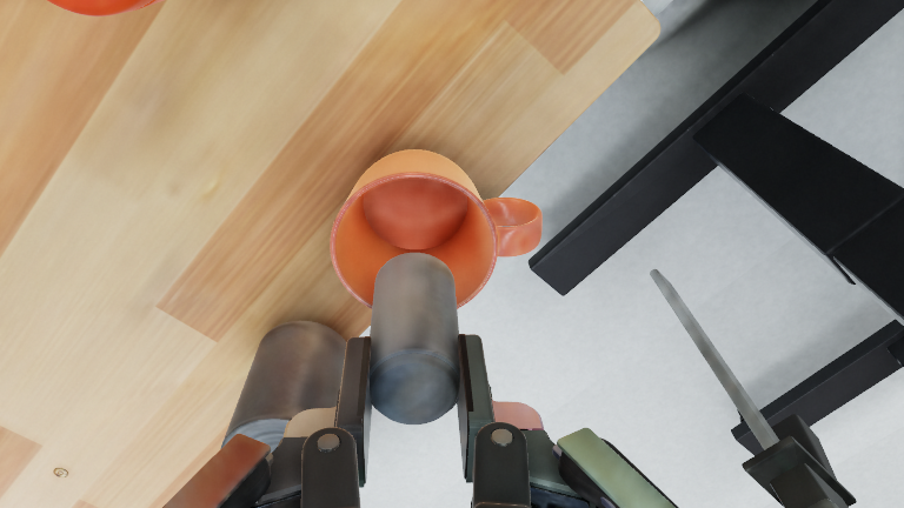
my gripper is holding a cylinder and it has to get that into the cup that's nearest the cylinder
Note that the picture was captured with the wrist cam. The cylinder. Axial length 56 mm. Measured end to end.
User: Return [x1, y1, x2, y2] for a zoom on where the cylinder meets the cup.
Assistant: [260, 110, 590, 440]
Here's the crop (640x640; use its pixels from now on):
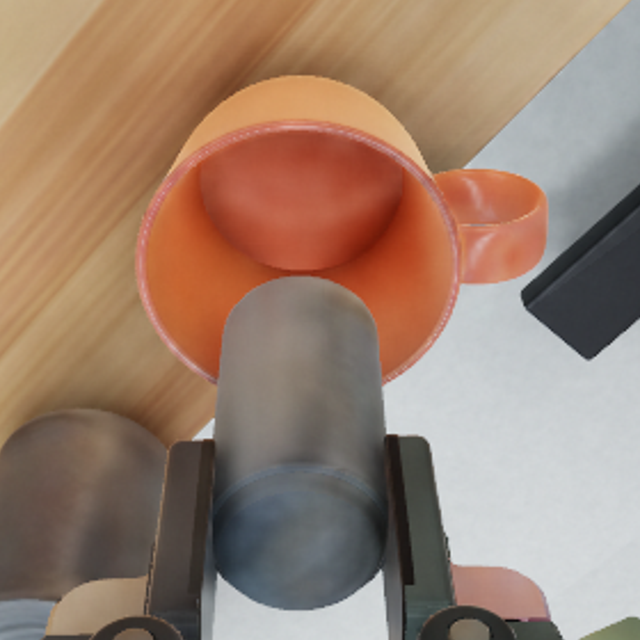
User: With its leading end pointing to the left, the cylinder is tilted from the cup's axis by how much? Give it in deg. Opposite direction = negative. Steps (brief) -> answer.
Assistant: Leading end at (300, 340)
50 mm back along its center line: (299, 529)
If it were straight, that would be at (297, 524)
The difference has a component of 2.2 px to the right
At about 6.87 px/mm, that's 2.2 / 6.87 = 0.3 mm
Its back end leans asin(0.3 / 50) = 0° that way
Final answer: 0
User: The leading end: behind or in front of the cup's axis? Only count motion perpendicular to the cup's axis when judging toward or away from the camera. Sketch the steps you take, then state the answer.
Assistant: Leading end at (300, 340), cup at (299, 273)
Gap along the axis ≈ 2.9 mm
Pushed straight in, it lands at (300, 332)
Its miss has a component of 59.0 px away from the viewer
Scale that way ≈ 4.77 px/mm
Offset = 59.0 / 4.77 = 12.4 mm
Final answer: behind
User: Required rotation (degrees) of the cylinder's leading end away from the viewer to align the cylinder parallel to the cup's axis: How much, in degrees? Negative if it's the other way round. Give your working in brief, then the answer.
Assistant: Leading end at (300, 340)
50 mm back along its center line: (299, 529)
If it were straight, that would be at (297, 524)
The difference has a component of 5.2 px away from the viewer
At about 5.3 px/mm, that's 5.2 / 5.3 = 1.0 mm
Its back end leans asin(1.0 / 50) = 1° that way, so its leading end points toward the viewer
Final answer: 1
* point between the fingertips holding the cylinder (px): (298, 488)
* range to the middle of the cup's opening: 21.9 cm
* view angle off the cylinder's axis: 33 deg
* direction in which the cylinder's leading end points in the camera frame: [-0.05, -0.51, 0.86]
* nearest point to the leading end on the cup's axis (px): (299, 281)
